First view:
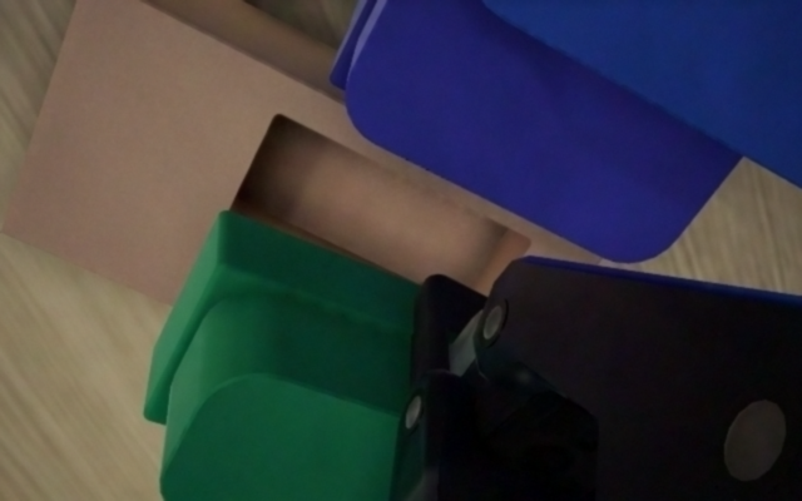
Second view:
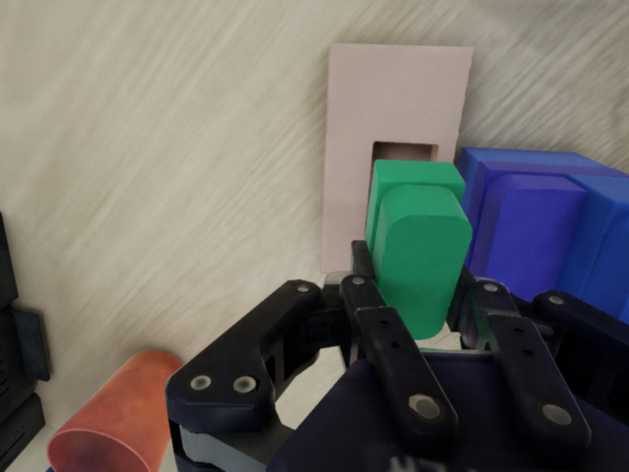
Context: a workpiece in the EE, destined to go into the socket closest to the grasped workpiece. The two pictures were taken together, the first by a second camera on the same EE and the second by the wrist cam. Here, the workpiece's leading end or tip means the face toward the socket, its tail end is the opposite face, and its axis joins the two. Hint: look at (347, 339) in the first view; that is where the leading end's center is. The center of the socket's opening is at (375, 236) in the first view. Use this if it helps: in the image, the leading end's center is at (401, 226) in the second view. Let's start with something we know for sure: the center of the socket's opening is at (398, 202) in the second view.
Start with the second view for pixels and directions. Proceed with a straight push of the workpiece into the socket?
No. Tilt the workpiece's tail end 11 deg toward the camera, pivoting on its leading end. Move the workpiece 1 mm right and 3 mm away from the camera. Then push it straight in.
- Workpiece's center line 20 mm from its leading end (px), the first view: (361, 410)
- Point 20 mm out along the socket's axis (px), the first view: (371, 282)
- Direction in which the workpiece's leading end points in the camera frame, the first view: [-0.17, -0.49, 0.86]
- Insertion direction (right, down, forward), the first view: [0.02, -0.49, 0.87]
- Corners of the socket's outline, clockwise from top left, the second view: (373, 140), (439, 144), (420, 257), (362, 252)
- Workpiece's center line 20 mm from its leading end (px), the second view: (408, 253)
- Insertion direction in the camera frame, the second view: [0.13, -0.41, 0.90]
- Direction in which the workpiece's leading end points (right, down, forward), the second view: [0.05, -0.57, 0.82]
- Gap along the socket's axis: 40 mm
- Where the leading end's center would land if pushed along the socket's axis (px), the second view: (396, 197)
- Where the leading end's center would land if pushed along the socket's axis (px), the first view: (361, 236)

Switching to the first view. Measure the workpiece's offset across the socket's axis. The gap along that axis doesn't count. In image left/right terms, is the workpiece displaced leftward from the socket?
Yes

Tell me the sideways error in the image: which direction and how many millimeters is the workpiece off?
Left, 3 mm
